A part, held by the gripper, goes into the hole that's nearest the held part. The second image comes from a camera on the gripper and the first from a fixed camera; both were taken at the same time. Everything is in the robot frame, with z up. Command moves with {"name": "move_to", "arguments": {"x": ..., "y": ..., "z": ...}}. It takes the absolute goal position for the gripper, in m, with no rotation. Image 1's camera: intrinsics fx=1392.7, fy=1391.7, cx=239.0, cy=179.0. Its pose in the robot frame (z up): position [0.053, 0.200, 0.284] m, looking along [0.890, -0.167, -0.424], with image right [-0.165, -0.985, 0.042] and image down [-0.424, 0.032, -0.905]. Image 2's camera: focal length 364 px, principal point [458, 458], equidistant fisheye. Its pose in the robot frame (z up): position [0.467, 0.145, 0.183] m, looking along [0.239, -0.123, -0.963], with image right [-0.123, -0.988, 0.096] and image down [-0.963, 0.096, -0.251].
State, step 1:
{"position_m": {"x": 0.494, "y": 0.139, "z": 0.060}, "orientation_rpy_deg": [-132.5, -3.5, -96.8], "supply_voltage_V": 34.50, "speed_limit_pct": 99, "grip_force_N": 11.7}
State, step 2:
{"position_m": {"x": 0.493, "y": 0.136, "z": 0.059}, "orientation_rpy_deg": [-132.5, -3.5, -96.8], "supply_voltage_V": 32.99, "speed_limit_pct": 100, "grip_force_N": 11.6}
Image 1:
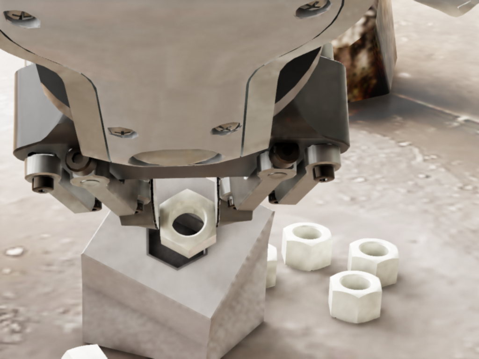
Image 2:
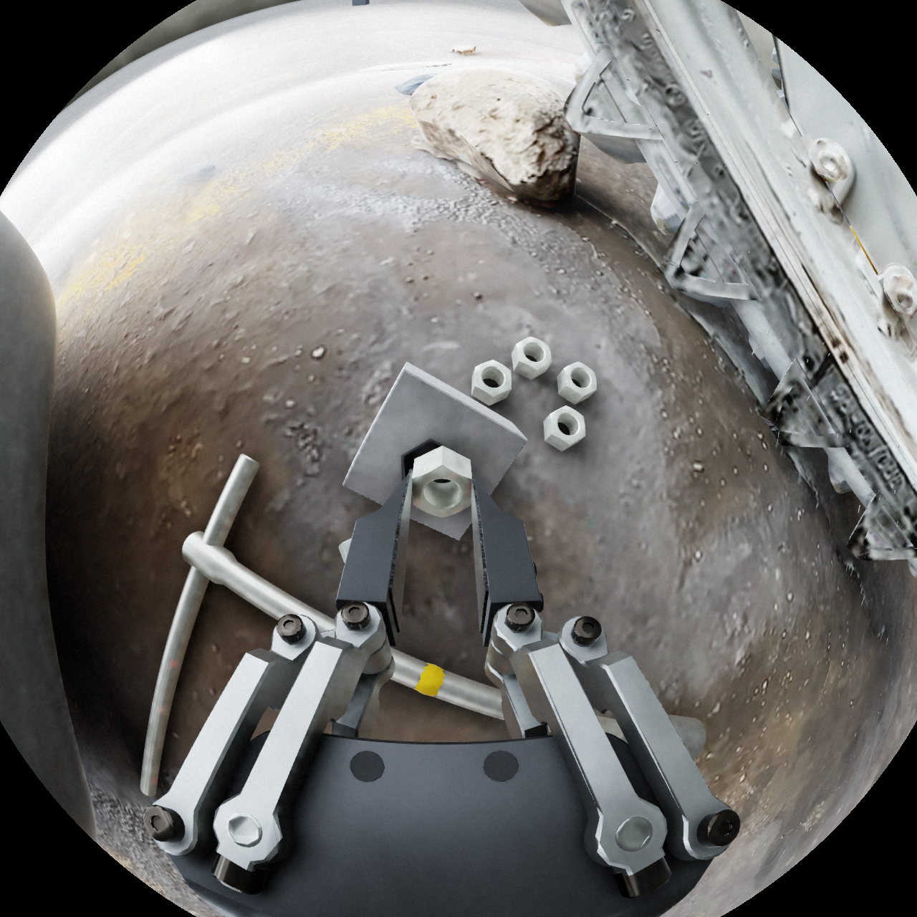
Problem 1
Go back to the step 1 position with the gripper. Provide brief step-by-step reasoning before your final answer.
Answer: Now at {"x": 0.493, "y": 0.136, "z": 0.059}
Move by {"x": 0.001, "y": 0.003, "z": 0.001}
x: 0.493 + 0.001 = 0.494
y: 0.136 + 0.003 = 0.139
z: 0.059 + 0.001 = 0.060
Final answer: {"name": "move_to", "arguments": {"x": 0.494, "y": 0.139, "z": 0.060}}
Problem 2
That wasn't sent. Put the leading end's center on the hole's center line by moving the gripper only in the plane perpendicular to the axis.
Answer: {"name": "move_to", "arguments": {"x": 0.492, "y": 0.140, "z": 0.058}}
